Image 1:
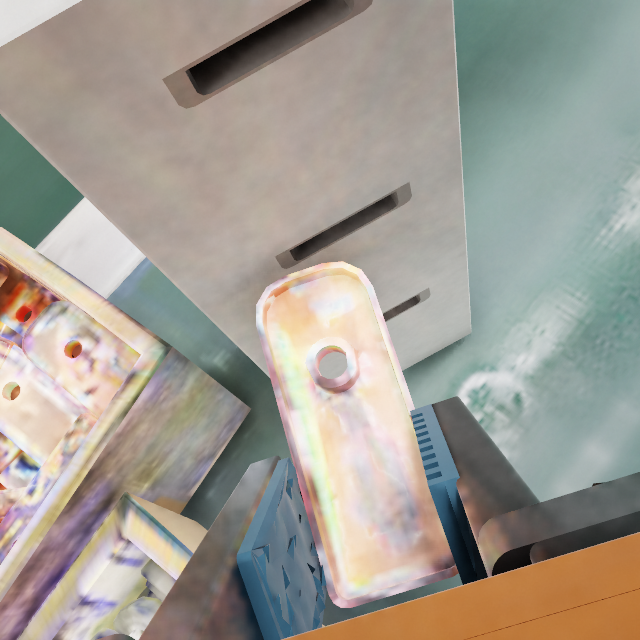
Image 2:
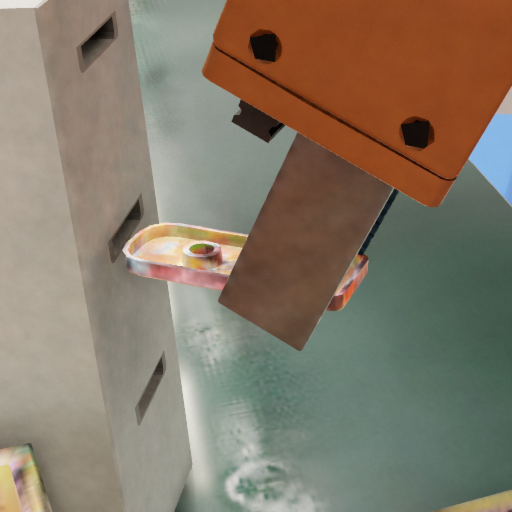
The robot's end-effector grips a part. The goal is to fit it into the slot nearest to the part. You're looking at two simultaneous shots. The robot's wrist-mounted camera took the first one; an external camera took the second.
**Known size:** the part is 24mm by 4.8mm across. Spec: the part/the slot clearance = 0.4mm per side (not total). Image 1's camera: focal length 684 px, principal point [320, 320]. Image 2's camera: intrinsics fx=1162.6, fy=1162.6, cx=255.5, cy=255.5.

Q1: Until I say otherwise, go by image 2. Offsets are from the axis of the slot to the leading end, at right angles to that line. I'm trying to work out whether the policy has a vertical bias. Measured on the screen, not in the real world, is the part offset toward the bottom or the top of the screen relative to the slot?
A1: Bottom
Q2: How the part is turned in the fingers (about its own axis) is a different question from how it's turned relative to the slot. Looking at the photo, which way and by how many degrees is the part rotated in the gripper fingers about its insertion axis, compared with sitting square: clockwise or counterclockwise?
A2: clockwise, 2.5°
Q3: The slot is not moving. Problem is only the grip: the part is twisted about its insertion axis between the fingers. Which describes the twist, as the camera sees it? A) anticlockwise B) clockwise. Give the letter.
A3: B
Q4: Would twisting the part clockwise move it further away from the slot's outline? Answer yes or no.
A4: Yes
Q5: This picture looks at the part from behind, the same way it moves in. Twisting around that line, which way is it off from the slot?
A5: Clockwise.
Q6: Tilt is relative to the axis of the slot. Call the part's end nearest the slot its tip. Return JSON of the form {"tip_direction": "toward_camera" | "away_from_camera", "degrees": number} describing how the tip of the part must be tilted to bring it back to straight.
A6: {"tip_direction": "toward_camera", "degrees": 7.9}
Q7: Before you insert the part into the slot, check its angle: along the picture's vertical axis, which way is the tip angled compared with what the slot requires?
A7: Up
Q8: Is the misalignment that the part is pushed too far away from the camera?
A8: No
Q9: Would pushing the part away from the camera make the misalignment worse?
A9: No
